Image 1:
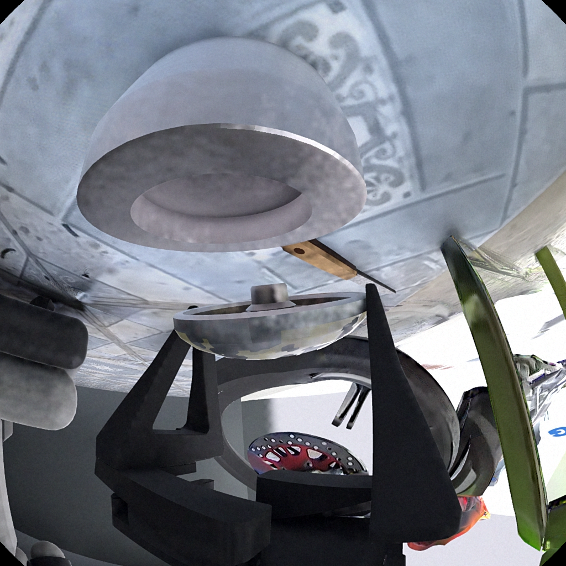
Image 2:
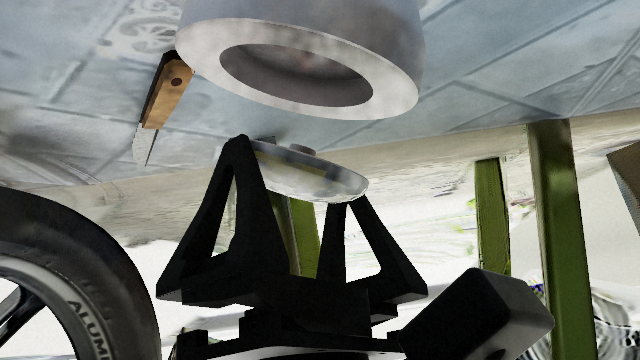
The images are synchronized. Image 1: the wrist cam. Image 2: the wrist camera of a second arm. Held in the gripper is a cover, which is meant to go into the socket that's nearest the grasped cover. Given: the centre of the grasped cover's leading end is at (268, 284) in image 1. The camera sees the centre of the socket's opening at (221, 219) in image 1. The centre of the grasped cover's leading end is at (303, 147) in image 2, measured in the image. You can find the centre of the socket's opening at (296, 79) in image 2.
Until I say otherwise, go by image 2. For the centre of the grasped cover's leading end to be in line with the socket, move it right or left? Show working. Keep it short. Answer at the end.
Leading end at (303, 147), socket at (296, 79)
Gap along the axis ≈ 30.0 mm
Pushed straight in, it lands at (315, 93)
Its miss has a component of 22.1 px right
Scale that way ≈ 1.94 px/mm
Offset = 22.1 / 1.94 = 11.4 mm
Answer: Left

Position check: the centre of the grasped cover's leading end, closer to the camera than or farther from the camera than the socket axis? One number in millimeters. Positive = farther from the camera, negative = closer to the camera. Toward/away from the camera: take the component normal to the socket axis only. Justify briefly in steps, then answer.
Image 2: leading end at (303, 147), socket at (296, 79)
Image 1: leading end at (268, 284), socket at (221, 219)
Let g be the gap along the axis, d the offset away from image 2's camera, and s the offset to the right in image 2
s ≈ 11.4 mm
In image 2 it looks 33.4 mm out along the axis: 0.95 g + 0.33 d - 0.01 s = 33.4
In image 1 it looks 18.0 mm across the axis (right is positive): 0.97 d + 0.24 s = 18.0
Solving: g = 29.8 mm, d = 15.7 mm
Answer: 15.7

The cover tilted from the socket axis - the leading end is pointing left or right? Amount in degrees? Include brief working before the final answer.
Leading end at (303, 147)
20 mm back along its center line: (292, 184)
If it were straight, that would be at (295, 184)
The difference has a component of 2.9 px left
At about 1.94 px/mm, that's 2.9 / 1.94 = 1.5 mm
Its back end leans asin(1.5 / 20) = 4° that way, so its leading end points right
Answer: Right, 4°

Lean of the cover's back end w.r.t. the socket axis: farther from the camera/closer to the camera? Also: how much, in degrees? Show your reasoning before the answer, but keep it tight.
If it were straight, the cover would be seen about 77° from end-on
It's seen about 83° from end-on
Its back end leans 83 - 77 = 6° farther from the camera, so its leading end points closer to the camera
Answer: Farther, 6°
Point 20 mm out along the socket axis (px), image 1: (221, 264)
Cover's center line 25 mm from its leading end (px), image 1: (275, 346)
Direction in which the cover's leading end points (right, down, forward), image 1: [-0.11, -0.99, 0.01]
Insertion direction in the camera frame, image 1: [-0.06, -0.99, 0.12]
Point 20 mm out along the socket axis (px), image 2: (287, 116)
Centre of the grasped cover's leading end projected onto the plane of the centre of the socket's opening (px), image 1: (264, 213)

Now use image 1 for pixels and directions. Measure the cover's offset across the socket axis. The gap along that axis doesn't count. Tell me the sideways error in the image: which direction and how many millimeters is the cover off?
Right, 18.6 mm
